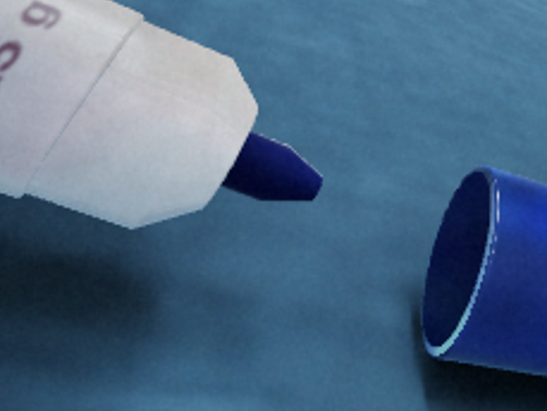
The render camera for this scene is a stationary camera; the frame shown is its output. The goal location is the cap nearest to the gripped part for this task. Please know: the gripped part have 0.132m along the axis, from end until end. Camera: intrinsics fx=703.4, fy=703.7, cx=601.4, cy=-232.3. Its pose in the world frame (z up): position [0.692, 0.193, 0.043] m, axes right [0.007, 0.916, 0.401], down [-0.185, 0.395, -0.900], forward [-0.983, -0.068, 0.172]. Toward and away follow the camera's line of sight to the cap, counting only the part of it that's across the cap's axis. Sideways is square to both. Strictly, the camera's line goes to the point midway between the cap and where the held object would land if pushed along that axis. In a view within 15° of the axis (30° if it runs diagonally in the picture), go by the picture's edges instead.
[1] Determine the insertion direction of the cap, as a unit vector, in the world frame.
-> [-0.38, 0.93, 0.00]
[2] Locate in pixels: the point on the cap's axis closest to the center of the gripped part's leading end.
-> (304, 216)
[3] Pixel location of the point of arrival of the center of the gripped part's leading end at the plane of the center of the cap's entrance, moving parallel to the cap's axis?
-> (467, 227)
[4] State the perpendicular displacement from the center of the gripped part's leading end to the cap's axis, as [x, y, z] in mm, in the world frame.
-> [0.1, 0.0, -2.4]
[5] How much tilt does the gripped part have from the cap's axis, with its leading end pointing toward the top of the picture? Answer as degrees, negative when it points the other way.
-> -5
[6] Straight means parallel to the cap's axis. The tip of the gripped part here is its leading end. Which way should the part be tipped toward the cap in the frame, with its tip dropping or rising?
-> rising
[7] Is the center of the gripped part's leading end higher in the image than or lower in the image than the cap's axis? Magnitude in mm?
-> 2.1 mm higher
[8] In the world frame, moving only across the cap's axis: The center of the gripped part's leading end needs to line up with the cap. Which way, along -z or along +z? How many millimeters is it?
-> 2.4 mm -z
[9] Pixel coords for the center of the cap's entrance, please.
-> (456, 253)
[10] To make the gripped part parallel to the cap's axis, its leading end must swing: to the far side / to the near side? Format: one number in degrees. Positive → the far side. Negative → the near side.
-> -3
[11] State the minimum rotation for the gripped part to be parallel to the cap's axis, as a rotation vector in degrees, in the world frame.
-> [6, 2, 0]
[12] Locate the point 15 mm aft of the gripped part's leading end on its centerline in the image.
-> (149, 124)
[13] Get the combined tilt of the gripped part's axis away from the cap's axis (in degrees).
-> 6
